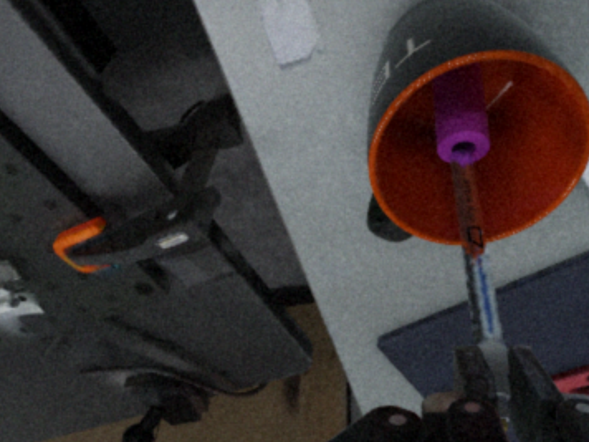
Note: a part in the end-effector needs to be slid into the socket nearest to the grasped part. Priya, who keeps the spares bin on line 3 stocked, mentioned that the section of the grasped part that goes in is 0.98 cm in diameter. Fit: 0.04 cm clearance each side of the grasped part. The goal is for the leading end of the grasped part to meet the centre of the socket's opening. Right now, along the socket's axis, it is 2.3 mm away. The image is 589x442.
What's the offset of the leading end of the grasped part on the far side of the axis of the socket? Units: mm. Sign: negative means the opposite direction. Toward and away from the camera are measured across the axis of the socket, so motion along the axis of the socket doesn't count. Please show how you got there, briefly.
Leading end at [460, 156], socket at [463, 149]
Gap along the axis ≈ 2.3 mm
Pushed straight in, it lands at [460, 152]
Its miss has a component of 3.1 px away from the camera
Scale that way ≈ 1.34 px/mm
Offset = 3.1 / 1.34 = 2.3 mm
=> +2.3
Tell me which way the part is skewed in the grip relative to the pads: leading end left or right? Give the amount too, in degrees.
Left, 1°
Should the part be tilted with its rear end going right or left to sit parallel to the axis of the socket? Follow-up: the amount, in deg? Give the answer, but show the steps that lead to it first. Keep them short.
Leading end at [460, 156]
50 mm back along its center line: [473, 240]
If it were straight, that would be at [469, 257]
The difference has a component of 5.1 px right
At about 2.53 px/mm, that's 5.1 / 2.53 = 2.0 mm
Its rear end leans asin(2.0 / 50) = 2° that way, so its leading end points left
=> Left, 2°
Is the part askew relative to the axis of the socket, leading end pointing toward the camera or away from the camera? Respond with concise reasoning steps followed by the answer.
If it were straight, the part would be seen about 55° from end-on
It's seen about 40° from end-on
Its rear end leans 55 - 40 = 15° toward the camera, so its leading end points away from the camera
=> Away
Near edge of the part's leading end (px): [459, 148]
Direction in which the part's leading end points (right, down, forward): [0.00, -0.81, 0.59]
